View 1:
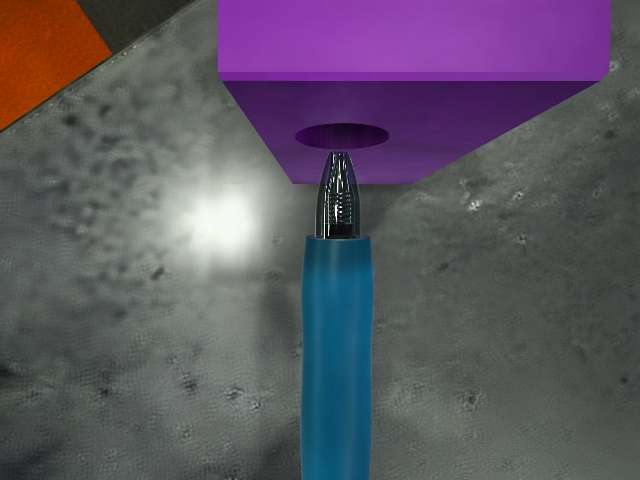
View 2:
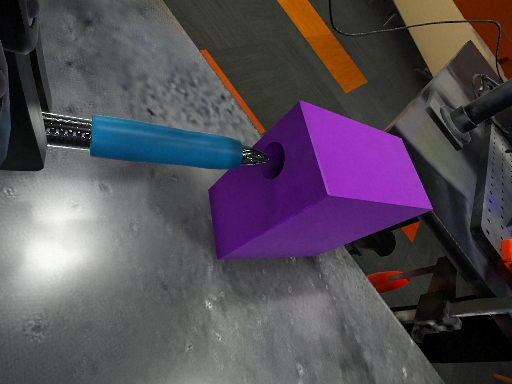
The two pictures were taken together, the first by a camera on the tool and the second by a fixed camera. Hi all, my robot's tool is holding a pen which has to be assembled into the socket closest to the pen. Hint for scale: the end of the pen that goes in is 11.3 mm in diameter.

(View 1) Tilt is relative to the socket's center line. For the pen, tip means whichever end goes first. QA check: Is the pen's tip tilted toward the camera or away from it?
The tip is tilted 5° toward the camera.
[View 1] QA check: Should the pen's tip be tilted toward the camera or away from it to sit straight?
The tip should be tilted 5° away from the camera.
